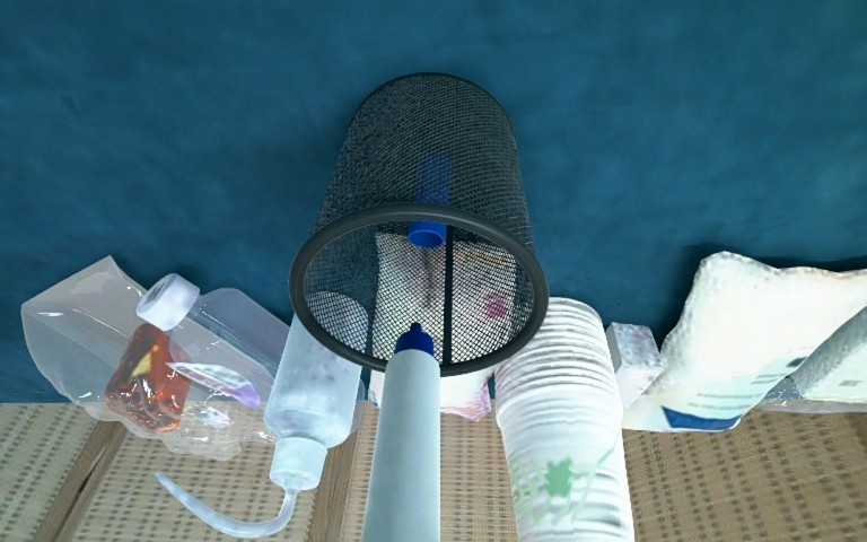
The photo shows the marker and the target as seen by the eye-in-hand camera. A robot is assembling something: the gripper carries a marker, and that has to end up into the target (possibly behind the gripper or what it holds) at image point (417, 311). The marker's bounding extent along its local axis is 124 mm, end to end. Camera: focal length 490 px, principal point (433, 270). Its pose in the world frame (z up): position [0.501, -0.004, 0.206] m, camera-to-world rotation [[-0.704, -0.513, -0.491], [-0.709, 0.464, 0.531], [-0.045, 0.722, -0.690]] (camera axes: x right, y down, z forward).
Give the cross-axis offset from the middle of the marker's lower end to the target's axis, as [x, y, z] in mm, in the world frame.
[2.8, -3.5, 0.0]

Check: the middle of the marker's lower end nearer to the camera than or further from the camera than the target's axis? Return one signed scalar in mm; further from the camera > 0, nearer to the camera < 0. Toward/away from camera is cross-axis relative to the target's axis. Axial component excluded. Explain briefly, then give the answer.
Leading end at (416, 326), target at (417, 311)
Gap along the axis ≈ 3.2 mm
Pushed straight in, it lands at (416, 318)
Its miss has a component of 7.9 px further from the camera
Scale that way ≈ 1.77 px/mm
Offset = 7.9 / 1.77 = 4.5 mm
Answer: 4.5

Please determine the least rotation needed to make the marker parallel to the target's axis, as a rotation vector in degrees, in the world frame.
[-13, -11, 0]

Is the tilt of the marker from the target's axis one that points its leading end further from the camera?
Yes

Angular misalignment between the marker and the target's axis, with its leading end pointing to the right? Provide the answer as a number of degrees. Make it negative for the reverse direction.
-1

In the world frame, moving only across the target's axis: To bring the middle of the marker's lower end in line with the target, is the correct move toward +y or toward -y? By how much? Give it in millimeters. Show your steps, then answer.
Move to the right ≈ 0.1 mm, along [-0.76, -0.65, 0.00]
Move further from the camera ≈ -4.5 mm, along [-0.65, 0.76, 0.00]
y: 0.1 × -0.65 + -4.5 × 0.76 = -3.5 mm
Answer: 3.5 mm -y
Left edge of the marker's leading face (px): (410, 325)
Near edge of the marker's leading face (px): (416, 321)
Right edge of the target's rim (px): (534, 320)
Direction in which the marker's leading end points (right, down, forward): [0.01, -0.49, 0.87]
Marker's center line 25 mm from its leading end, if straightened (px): (410, 389)
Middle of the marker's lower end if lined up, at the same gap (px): (417, 318)
